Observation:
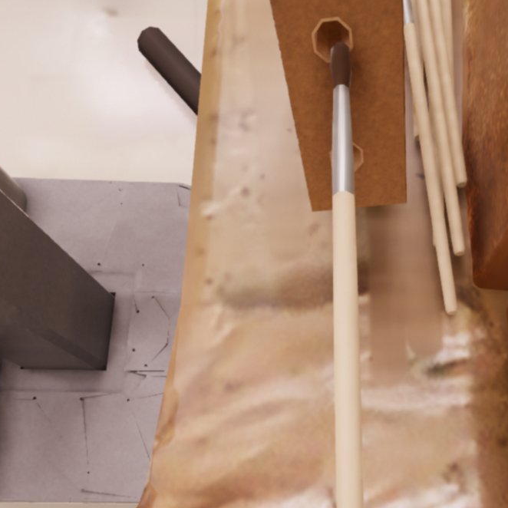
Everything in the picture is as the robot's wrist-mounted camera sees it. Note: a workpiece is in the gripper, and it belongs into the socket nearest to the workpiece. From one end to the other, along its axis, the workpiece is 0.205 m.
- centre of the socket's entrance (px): (332, 40)
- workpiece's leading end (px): (340, 40)
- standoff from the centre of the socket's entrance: 1.4 mm
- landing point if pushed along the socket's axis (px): (340, 38)

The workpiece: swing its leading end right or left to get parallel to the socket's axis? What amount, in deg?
1 degree right

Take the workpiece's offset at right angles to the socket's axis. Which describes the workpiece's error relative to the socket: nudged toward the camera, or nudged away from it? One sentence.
It's nudged toward the camera.

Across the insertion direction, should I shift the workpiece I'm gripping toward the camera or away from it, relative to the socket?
I should shift it away from the camera.

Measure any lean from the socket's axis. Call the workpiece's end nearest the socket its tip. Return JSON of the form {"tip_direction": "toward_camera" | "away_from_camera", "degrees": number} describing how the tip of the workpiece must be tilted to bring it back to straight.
{"tip_direction": "away_from_camera", "degrees": 18}

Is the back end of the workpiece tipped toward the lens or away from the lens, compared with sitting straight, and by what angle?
Away from the lens, 18°
